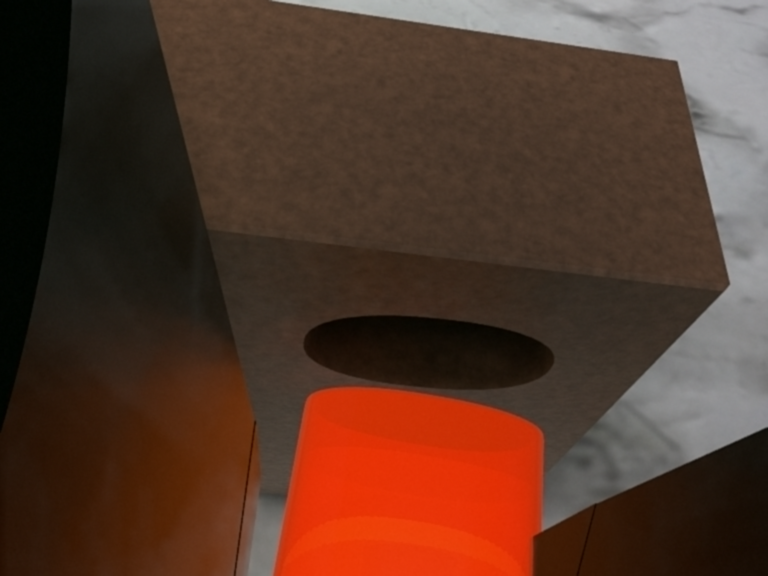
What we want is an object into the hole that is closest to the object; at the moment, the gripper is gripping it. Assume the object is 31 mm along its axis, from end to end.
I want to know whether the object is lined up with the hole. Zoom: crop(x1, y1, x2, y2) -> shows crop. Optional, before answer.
crop(240, 156, 660, 576)
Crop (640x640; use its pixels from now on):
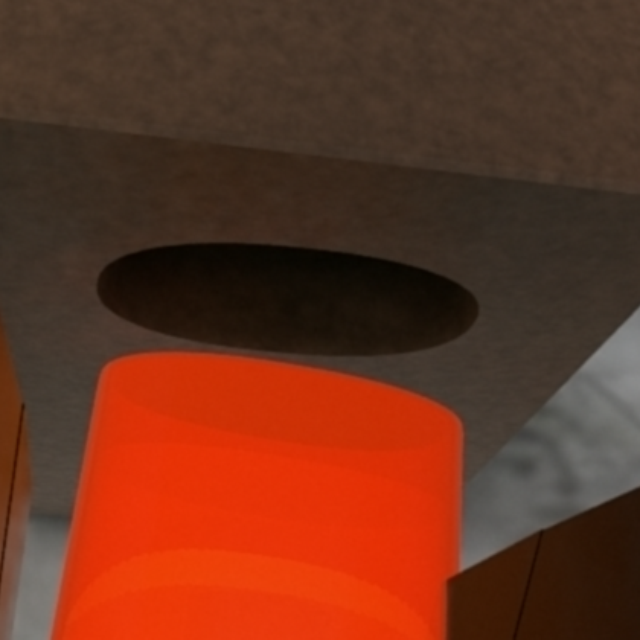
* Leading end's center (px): (280, 404)
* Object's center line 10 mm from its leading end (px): (265, 543)
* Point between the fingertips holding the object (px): (270, 537)
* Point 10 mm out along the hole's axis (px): (285, 435)
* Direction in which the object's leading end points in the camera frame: [0.13, -0.84, 0.53]
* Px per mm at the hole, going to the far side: 6.4
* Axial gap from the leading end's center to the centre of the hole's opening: 7 mm
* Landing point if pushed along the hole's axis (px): (282, 323)
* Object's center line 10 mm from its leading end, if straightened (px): (277, 544)
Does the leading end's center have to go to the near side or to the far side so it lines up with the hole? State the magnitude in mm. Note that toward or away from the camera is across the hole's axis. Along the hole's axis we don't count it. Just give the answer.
3 mm to the near side
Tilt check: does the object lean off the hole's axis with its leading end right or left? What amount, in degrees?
4.6° right
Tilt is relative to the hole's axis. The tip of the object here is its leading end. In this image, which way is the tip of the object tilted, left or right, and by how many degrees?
Right, 4.6 degrees
